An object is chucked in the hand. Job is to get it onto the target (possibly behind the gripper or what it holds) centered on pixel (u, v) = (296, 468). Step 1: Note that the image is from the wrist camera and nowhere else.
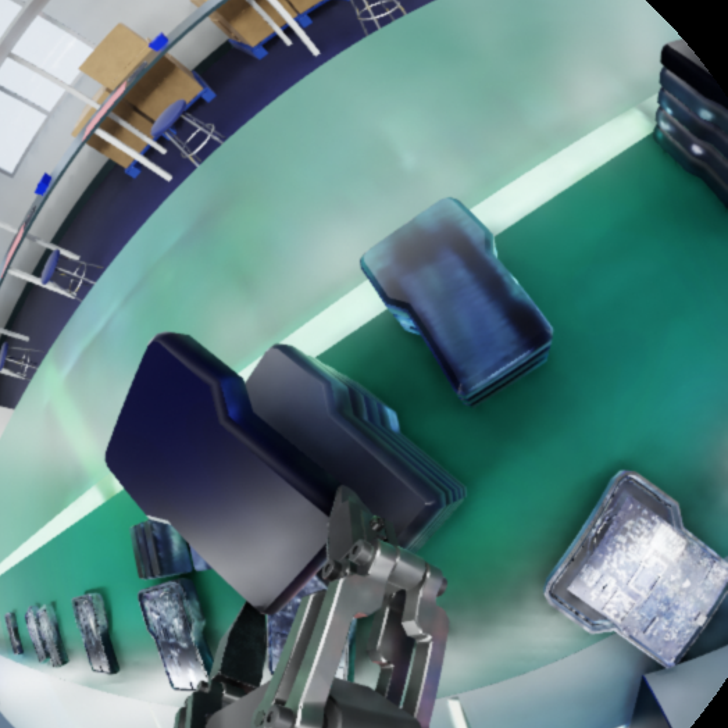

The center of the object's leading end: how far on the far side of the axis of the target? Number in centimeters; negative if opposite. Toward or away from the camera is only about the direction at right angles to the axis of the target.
3.01
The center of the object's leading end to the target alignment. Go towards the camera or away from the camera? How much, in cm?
Towards, 3.01 cm
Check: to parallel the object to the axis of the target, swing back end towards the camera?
No
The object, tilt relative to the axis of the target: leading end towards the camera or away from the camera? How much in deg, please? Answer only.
Away, 8.0°
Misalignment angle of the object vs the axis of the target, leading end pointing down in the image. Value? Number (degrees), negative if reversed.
-14.2
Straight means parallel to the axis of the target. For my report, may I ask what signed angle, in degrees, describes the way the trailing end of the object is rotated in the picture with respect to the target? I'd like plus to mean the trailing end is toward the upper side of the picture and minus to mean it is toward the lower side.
-14.2°
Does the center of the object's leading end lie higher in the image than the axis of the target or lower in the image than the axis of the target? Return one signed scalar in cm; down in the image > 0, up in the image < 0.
0.48
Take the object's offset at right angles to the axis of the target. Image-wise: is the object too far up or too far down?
Too far down
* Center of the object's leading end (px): (223, 472)
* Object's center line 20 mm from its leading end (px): (200, 480)
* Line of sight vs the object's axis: 38.8°
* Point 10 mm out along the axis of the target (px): (286, 468)
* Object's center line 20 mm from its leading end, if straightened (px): (196, 470)
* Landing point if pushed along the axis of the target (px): (254, 474)
